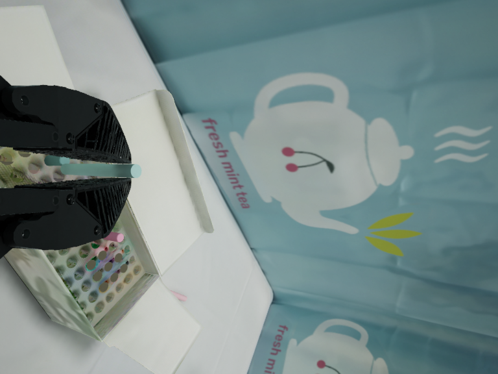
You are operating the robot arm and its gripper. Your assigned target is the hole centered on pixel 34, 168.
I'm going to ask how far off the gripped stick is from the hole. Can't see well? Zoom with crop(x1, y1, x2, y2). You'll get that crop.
crop(10, 110, 110, 210)
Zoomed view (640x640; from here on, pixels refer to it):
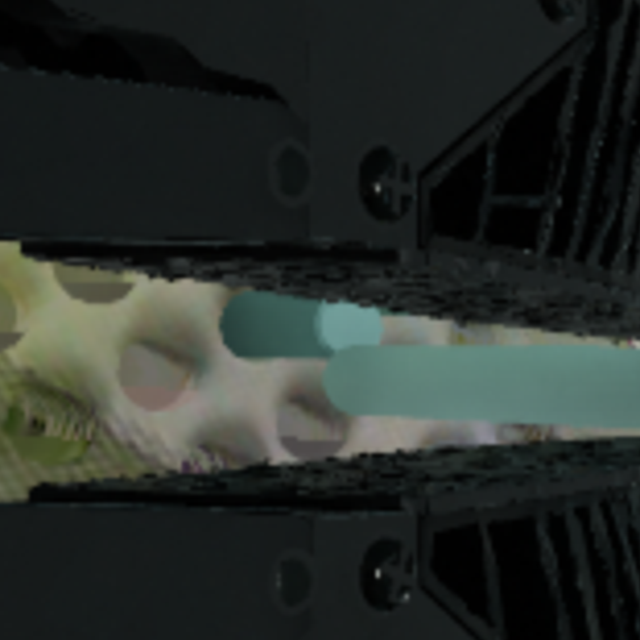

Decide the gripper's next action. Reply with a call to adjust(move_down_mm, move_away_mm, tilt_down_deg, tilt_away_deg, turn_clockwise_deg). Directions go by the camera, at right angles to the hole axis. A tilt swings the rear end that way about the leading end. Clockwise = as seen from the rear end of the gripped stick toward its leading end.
adjust(-0.1, -7.3, 0, -1, 0)

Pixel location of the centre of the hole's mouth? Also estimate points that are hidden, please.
[159, 373]

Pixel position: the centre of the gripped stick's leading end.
[355, 380]

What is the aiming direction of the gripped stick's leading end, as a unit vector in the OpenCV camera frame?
[-0.89, -0.04, 0.45]

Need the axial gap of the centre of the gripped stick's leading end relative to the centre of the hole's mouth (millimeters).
25.7

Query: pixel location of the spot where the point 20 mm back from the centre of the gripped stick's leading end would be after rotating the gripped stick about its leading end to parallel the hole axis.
[466, 383]

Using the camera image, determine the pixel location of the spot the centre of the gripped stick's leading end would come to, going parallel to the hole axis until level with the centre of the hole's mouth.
[226, 376]

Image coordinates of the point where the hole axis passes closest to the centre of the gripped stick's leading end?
[289, 377]
